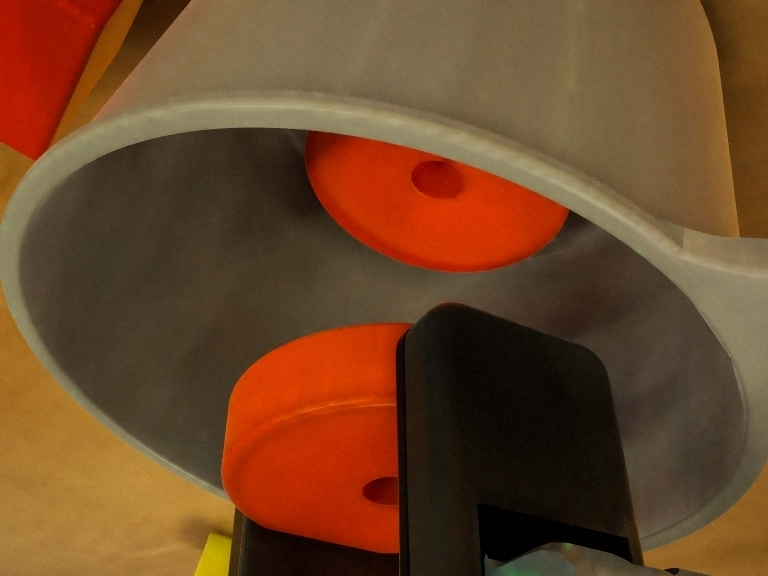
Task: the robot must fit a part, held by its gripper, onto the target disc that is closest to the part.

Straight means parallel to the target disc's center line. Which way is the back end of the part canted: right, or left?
It's canted right.

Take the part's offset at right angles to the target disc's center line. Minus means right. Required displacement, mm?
2.5 mm

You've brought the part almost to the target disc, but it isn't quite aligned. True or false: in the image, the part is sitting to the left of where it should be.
False

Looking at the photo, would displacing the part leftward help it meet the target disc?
Yes

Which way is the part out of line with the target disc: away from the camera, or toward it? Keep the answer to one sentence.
It is out of line away from the camera.

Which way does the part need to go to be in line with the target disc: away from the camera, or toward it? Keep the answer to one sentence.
It needs to go toward the camera.

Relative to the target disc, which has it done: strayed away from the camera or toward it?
away

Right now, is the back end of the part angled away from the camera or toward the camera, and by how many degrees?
Toward the camera, 2 degrees

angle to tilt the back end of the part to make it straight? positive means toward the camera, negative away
-2°

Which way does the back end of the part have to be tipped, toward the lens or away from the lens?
Away from the lens
